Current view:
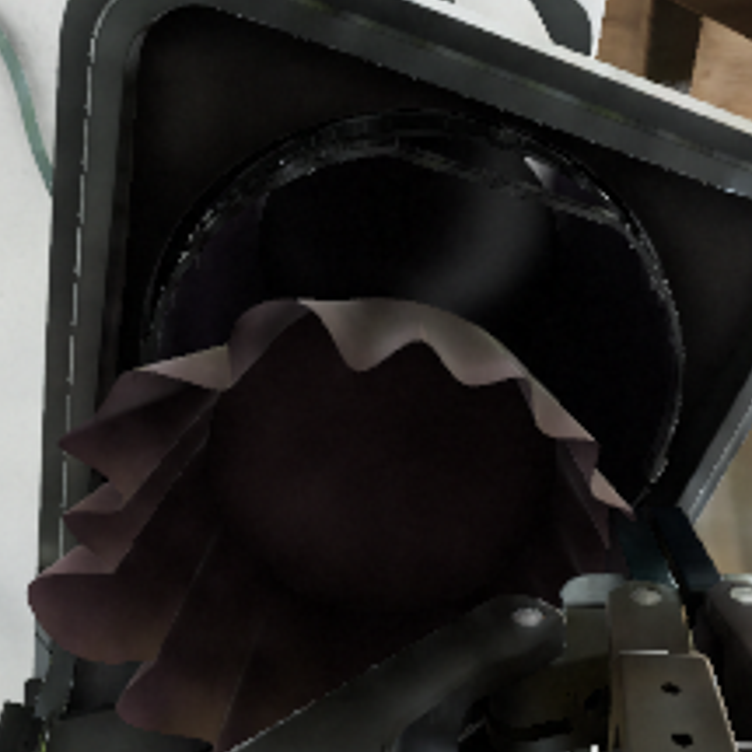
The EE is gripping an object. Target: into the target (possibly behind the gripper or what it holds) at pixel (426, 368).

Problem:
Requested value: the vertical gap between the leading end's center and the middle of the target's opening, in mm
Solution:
23.2

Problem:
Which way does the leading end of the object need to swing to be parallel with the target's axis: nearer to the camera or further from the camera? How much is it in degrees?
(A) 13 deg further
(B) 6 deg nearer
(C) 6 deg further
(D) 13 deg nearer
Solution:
D

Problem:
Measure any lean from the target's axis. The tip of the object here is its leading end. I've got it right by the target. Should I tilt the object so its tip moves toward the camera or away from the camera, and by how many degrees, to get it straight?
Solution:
Tip toward the camera, 13°

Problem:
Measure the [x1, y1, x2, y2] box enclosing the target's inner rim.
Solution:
[167, 110, 664, 549]

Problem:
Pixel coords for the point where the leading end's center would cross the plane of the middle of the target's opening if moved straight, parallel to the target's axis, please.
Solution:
(385, 420)

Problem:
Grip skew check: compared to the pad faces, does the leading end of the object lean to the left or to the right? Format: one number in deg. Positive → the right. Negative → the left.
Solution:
-4

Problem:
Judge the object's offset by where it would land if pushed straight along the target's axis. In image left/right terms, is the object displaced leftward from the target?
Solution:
Yes

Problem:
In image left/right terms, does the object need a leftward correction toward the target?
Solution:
No

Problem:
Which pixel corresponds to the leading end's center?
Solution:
(386, 469)

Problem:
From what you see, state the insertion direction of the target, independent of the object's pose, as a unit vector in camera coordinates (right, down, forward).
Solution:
[-0.14, -0.59, 0.79]

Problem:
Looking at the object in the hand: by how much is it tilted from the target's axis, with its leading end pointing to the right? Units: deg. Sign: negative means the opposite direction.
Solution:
2

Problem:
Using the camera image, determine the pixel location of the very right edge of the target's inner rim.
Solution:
(663, 361)

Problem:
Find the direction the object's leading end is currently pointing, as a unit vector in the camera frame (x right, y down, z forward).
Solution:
[-0.11, -0.41, 0.91]

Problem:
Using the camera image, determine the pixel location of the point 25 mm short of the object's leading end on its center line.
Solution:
(381, 512)

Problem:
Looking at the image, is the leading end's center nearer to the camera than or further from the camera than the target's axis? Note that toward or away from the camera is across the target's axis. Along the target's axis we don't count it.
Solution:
further

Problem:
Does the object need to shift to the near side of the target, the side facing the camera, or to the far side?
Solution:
near
